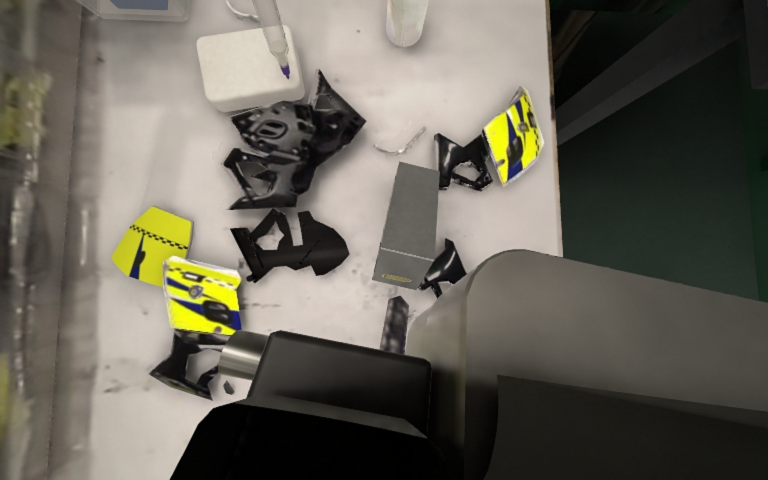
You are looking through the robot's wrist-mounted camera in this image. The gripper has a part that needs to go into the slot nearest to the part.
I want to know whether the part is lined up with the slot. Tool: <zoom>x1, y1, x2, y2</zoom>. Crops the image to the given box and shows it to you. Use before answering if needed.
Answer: <zoom>340, 230, 470, 360</zoom>
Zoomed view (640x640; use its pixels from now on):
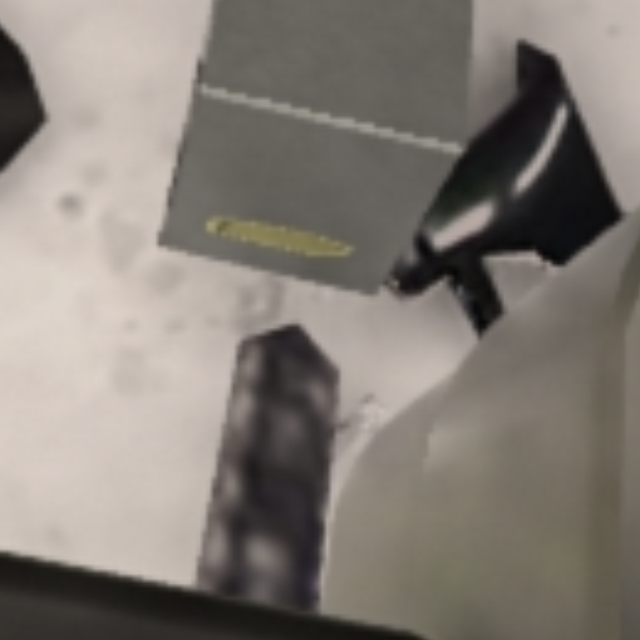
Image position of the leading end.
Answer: (290, 322)
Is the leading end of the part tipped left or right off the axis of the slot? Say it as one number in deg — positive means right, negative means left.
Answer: -1
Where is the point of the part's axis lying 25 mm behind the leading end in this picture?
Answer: (259, 558)
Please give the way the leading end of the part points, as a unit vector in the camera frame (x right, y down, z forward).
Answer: [0.15, -0.83, 0.54]
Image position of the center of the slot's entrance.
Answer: (280, 237)
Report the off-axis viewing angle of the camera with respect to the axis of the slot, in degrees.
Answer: 61°
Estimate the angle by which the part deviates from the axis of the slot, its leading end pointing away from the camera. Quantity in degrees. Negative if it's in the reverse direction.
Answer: -4
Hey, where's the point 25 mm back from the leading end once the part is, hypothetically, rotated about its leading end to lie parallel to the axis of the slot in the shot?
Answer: (256, 553)
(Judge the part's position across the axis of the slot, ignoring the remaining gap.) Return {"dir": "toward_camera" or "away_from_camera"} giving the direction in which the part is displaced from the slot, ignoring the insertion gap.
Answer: {"dir": "away_from_camera"}
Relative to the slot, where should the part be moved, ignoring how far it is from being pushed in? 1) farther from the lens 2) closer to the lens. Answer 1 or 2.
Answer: 2
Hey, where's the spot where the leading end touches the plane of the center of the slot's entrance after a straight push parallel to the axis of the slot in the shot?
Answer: (293, 299)
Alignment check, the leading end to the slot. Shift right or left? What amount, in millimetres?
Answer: left, 2.4 mm
